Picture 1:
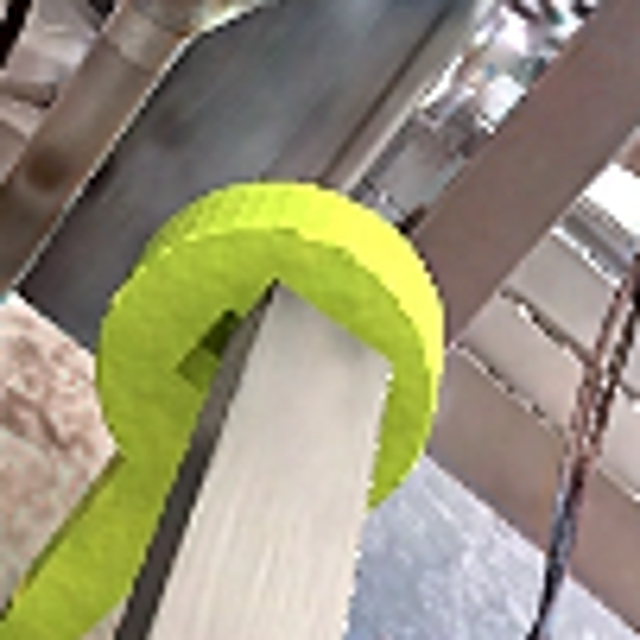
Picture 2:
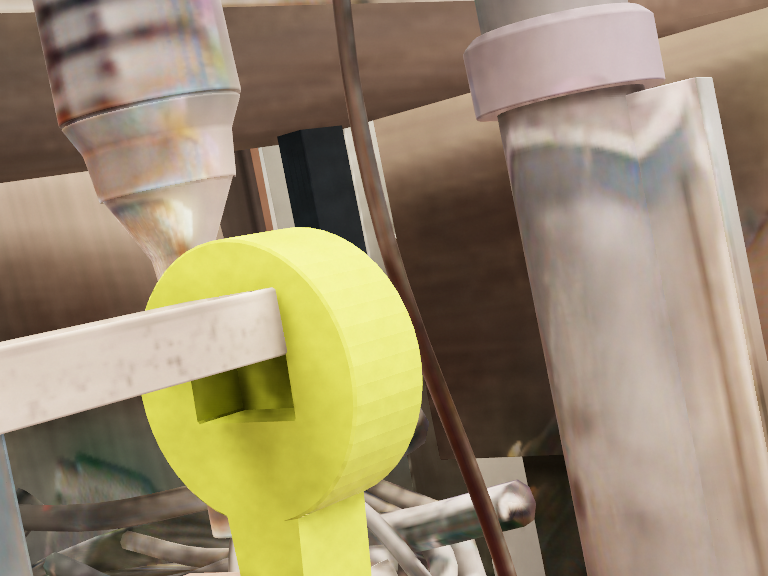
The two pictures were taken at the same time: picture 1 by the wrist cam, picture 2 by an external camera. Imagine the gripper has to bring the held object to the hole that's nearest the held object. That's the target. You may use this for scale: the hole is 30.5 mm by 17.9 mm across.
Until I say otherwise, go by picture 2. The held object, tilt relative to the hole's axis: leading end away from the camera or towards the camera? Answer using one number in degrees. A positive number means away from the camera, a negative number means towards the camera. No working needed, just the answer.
1
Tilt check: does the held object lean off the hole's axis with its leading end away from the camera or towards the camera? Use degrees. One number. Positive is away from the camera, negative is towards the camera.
1
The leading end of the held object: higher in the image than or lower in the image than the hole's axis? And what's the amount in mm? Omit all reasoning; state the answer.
Higher, 12.7 mm
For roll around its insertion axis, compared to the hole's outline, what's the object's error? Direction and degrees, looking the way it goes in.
Counterclockwise 3°
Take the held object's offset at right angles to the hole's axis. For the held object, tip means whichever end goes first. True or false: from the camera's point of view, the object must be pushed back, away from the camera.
True
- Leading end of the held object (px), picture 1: (311, 348)
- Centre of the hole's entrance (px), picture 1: (262, 387)
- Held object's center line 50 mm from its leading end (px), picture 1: (274, 479)
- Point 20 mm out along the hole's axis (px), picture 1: (244, 435)
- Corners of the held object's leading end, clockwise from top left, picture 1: (275, 277), (393, 363), (346, 417), (229, 334)
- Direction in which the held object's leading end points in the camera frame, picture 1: [0.14, -0.37, 0.92]
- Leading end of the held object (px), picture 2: (235, 327)
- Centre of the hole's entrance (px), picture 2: (239, 384)
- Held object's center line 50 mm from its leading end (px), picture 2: (70, 368)
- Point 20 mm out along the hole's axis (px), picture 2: (178, 401)
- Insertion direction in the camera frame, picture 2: [0.59, -0.14, 0.80]
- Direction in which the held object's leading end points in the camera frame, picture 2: [0.58, -0.14, 0.81]
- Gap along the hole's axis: 0.3 mm
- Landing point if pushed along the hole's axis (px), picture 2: (236, 327)
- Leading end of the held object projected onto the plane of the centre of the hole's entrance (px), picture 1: (311, 348)
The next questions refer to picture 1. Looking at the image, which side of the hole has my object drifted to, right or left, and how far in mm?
Right, 6.5 mm
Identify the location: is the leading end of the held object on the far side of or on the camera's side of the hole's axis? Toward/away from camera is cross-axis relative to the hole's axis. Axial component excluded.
Camera's side
